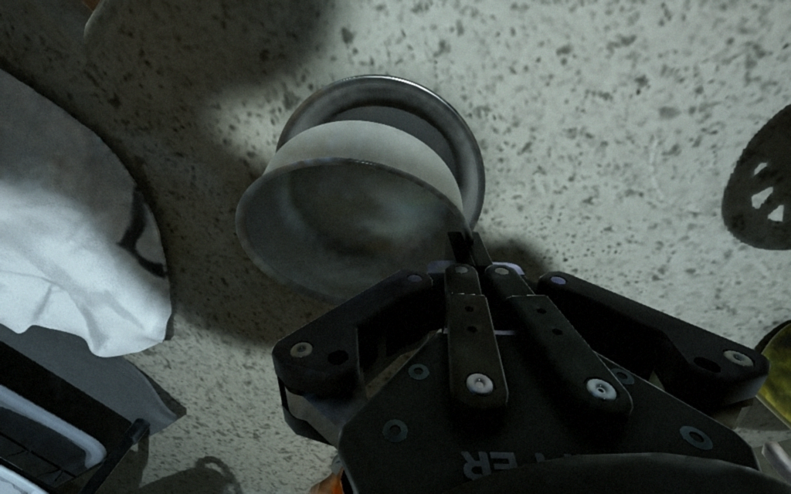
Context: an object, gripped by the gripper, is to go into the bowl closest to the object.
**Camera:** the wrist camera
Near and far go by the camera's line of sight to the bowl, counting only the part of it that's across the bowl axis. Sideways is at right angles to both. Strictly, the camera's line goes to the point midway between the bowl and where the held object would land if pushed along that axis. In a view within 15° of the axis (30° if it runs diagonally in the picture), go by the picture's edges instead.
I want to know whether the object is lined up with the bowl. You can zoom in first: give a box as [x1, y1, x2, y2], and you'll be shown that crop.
[120, 0, 570, 450]
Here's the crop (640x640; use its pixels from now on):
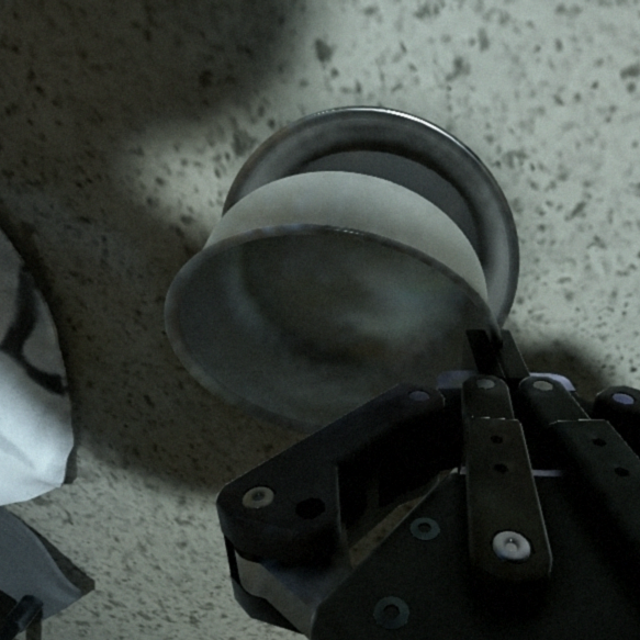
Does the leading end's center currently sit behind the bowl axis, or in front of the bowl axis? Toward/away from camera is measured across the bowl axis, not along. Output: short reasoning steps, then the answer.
Leading end at (350, 277), bowl at (365, 275)
Gap along the axis ≈ 23.6 mm
Pushed straight in, it lands at (359, 258)
Its miss has a component of 12.5 px toward the viewer
Scale that way ≈ 2.14 px/mm
Offset = 12.5 / 2.14 = 5.8 mm
Answer: in front
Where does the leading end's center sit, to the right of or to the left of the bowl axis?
left
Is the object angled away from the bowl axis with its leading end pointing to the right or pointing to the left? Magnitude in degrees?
left, 10°
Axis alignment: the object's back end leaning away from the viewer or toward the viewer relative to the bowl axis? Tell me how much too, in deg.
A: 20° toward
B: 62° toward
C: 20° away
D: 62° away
C
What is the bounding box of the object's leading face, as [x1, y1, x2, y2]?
[233, 171, 466, 349]
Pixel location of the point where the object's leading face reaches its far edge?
(316, 342)
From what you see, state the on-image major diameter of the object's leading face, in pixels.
237 px
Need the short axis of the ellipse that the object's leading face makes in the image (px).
174 px
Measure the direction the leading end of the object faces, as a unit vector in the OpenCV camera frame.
[0.07, -0.78, 0.62]
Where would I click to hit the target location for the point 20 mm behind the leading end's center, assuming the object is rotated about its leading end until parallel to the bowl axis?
(341, 297)
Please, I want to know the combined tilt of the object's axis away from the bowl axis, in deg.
22°
